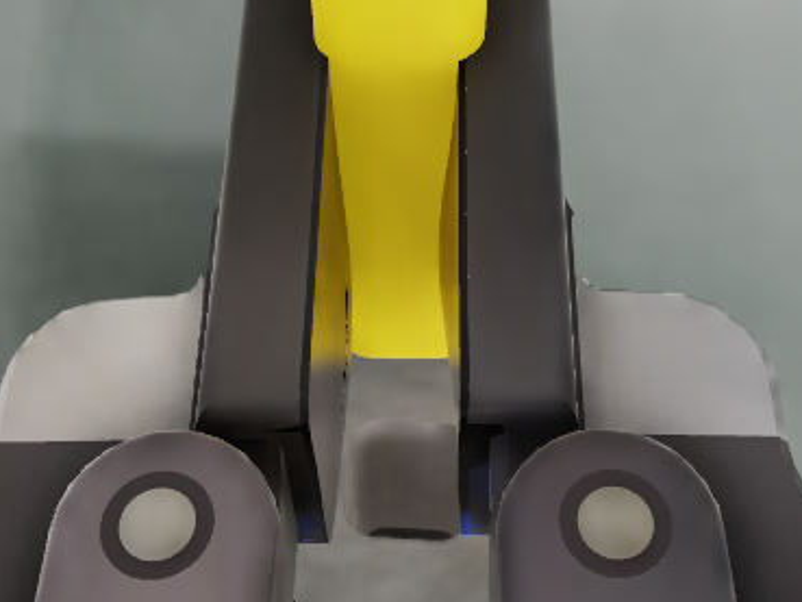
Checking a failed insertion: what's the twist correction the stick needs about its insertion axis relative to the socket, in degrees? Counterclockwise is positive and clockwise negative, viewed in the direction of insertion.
-3°

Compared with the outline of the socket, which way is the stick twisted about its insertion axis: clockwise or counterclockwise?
It's twisted counterclockwise.

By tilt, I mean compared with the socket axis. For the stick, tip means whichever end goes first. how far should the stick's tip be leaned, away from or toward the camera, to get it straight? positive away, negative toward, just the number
+5°

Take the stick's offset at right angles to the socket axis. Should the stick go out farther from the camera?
No
